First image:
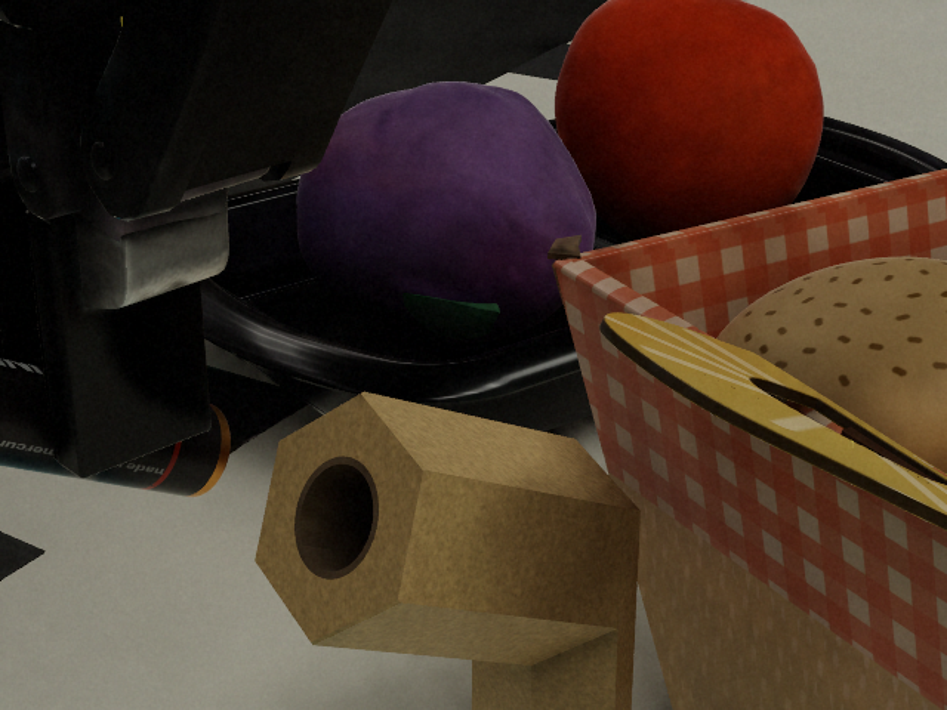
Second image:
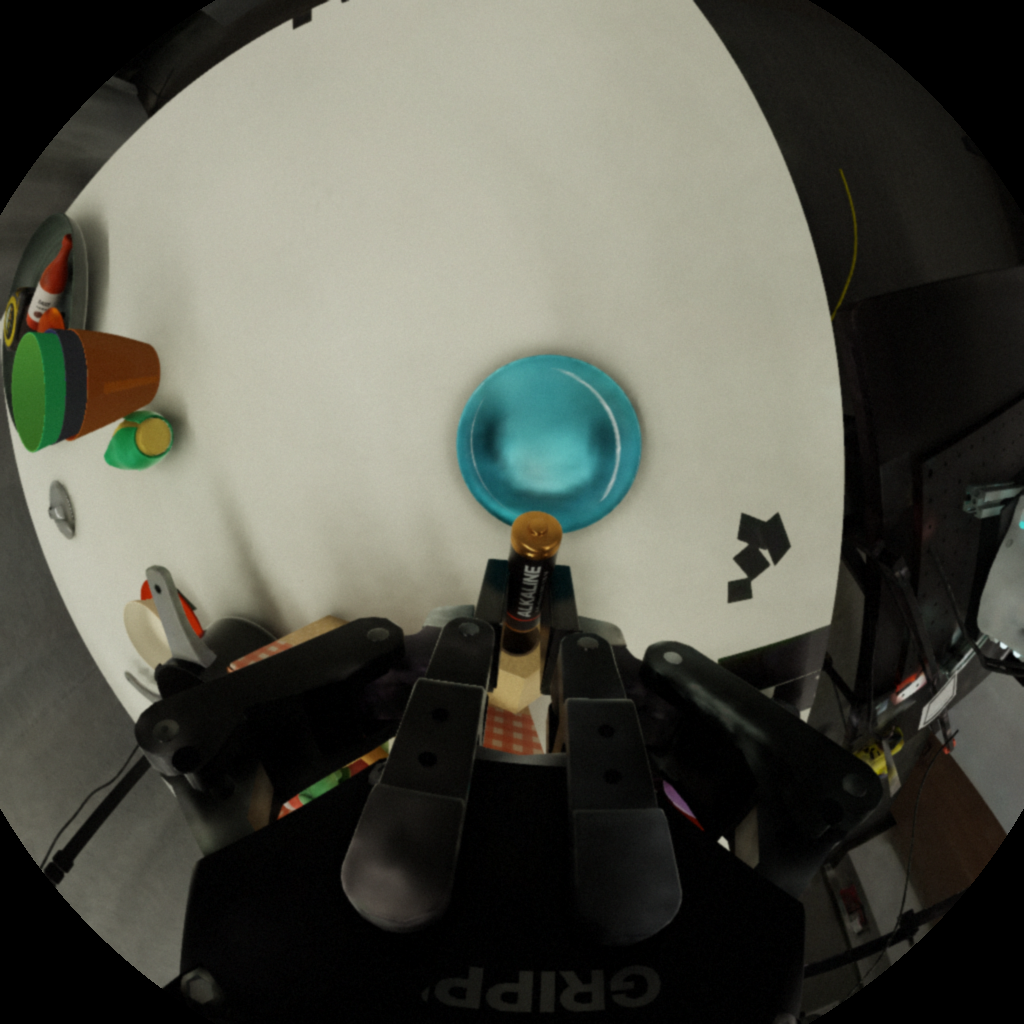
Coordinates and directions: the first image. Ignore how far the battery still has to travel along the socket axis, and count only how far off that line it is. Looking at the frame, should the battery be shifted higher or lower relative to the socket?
Lower
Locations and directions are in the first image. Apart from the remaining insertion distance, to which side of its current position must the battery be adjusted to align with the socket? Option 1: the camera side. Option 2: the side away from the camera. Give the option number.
2
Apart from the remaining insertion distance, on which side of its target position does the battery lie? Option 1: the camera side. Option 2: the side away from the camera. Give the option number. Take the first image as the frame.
1
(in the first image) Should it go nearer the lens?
No
